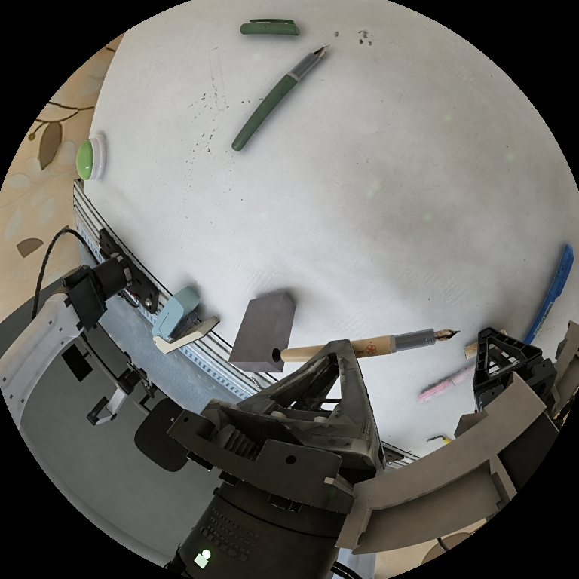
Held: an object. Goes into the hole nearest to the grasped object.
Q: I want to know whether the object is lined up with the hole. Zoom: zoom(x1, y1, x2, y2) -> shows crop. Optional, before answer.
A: zoom(210, 310, 310, 410)
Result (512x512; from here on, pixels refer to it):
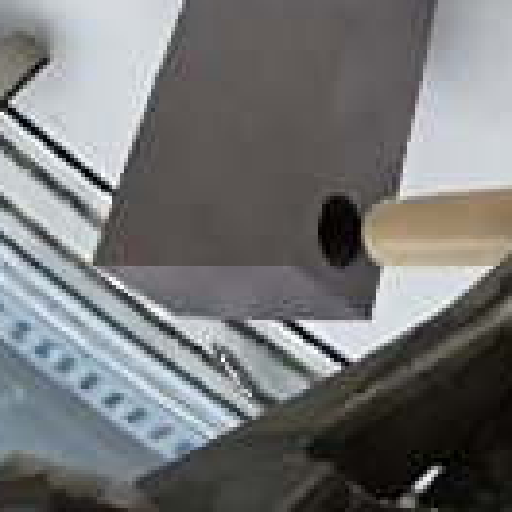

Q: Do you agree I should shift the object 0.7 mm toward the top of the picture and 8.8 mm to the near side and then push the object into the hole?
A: No. That move goes the wrong way. Shift the object 0.7 mm toward the top of the picture and 8.8 mm to the far side. Then push it straight in.
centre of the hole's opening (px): [340, 231]
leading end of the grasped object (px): [370, 234]
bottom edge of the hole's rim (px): [342, 269]
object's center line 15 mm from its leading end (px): [458, 229]
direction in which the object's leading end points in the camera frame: [-0.85, 0.21, 0.48]
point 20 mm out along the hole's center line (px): [448, 225]
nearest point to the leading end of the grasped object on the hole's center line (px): [401, 228]
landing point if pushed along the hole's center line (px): [308, 237]
